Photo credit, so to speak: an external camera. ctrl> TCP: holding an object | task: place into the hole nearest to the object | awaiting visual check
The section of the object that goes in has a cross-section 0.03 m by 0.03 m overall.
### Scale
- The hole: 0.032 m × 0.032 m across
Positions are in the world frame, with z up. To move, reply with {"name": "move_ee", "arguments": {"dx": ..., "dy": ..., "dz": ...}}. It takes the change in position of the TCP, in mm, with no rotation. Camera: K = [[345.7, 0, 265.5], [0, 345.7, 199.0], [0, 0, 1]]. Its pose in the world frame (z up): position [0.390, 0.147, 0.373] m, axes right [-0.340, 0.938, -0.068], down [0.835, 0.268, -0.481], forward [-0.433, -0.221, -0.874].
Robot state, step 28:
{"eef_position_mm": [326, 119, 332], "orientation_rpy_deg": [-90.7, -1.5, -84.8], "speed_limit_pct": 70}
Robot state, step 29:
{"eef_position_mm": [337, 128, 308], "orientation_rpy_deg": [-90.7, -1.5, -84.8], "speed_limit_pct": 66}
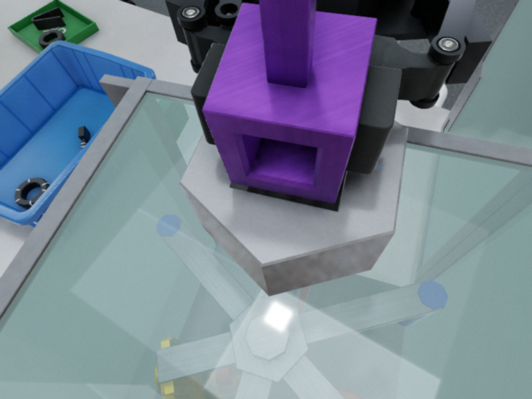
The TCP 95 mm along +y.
{"name": "move_ee", "arguments": {"dx": 0, "dy": 95, "dz": 0}}

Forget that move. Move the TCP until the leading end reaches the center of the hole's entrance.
{"name": "move_ee", "arguments": {"dx": 0, "dy": 1, "dz": -4}}

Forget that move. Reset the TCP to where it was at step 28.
{"name": "move_ee", "arguments": {"dx": -11, "dy": -9, "dz": 24}}

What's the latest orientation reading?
[-90.7, -1.5, -84.8]
